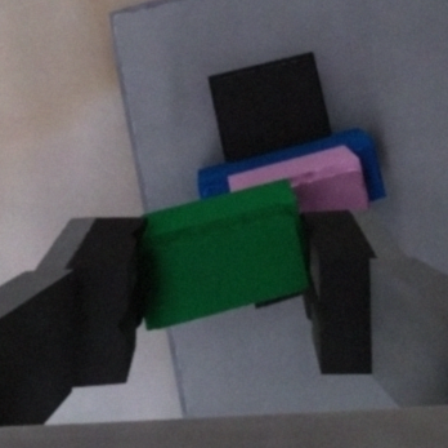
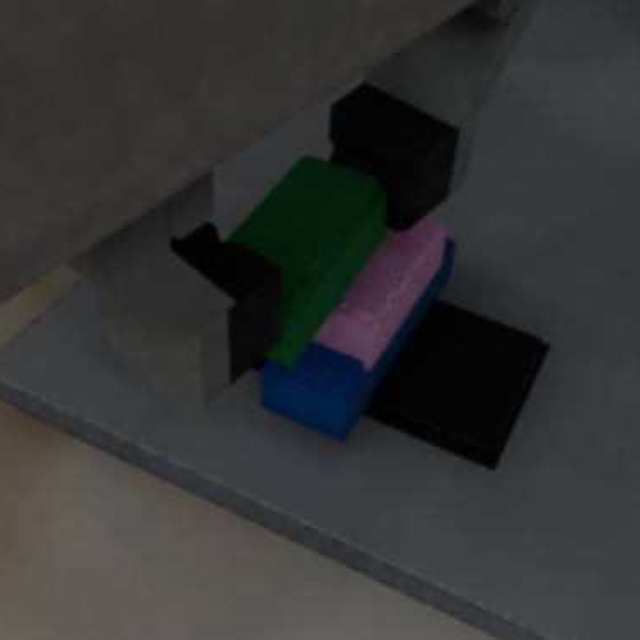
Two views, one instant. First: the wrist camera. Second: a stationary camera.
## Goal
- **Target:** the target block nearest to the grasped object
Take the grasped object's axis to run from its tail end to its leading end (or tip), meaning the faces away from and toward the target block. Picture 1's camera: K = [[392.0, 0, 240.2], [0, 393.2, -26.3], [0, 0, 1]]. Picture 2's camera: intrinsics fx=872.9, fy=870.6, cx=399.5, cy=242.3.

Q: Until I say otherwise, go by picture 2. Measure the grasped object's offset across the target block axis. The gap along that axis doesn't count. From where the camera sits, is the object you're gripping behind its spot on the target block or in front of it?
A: In front
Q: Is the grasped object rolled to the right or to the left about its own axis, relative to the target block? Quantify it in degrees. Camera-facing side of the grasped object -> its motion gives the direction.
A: 1° right
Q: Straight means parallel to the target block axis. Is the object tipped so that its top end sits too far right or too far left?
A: left
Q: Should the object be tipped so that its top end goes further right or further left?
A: right
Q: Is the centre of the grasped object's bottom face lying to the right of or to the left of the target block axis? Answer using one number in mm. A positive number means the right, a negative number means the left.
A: -12
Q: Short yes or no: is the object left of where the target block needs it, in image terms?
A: Yes
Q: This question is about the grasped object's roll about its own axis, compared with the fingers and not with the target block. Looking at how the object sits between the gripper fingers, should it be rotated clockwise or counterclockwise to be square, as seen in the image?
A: Clockwise
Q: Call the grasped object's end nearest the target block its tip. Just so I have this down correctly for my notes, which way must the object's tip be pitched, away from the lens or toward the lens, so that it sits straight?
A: Toward
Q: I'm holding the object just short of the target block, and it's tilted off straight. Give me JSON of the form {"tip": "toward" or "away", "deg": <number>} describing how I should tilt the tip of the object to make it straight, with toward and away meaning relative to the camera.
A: {"tip": "toward", "deg": 3}
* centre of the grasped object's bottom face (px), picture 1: (223,234)
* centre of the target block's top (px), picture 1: (306,213)
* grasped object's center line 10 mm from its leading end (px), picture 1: (222,265)
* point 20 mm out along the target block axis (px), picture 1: (335,270)
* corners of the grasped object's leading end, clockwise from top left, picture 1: (140,215), (288,177), (305,253), (155,293)
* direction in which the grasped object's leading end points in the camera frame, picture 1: [-0.04, 0.08, 1.00]
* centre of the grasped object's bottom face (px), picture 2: (298,276)
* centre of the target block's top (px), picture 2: (373,249)
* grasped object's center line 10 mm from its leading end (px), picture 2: (297,228)
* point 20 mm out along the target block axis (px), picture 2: (383,153)
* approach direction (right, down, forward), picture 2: [-0.10, 0.77, 0.63]
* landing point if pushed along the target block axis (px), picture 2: (297,307)
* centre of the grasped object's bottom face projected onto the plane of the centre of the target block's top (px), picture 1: (221,218)
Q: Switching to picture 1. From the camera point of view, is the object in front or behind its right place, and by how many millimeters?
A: In front, 6 mm
